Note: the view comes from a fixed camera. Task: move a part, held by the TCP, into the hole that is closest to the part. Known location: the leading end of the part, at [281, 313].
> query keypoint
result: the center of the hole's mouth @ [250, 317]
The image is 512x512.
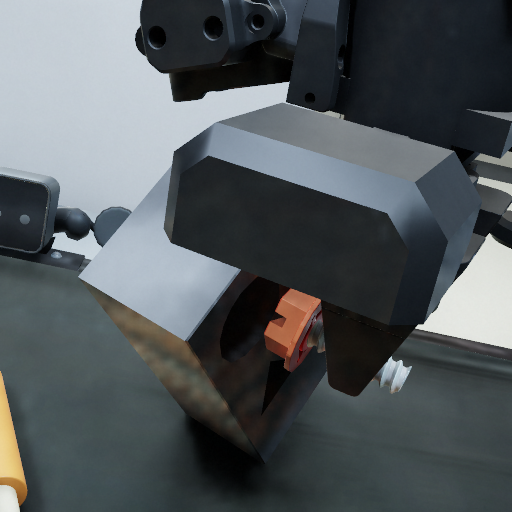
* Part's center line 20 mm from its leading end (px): [331, 340]
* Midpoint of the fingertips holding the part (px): [352, 384]
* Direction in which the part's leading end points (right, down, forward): [-0.84, -0.45, 0.28]
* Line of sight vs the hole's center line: 66°
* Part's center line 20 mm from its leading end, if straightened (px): [329, 338]
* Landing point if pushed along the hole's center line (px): [268, 305]

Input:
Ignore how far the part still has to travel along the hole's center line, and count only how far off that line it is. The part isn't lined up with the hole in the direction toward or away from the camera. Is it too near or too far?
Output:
Too far

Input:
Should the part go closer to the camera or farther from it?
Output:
Closer

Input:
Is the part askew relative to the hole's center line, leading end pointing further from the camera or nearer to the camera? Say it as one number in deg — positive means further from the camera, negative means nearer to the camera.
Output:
-9

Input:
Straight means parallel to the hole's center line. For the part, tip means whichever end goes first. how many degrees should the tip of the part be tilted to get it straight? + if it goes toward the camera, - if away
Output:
-9°

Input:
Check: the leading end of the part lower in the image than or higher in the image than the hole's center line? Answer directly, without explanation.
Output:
Higher

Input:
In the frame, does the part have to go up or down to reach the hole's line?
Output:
It has to go down in the frame.

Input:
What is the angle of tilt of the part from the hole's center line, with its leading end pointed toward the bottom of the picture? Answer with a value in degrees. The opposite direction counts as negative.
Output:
-1
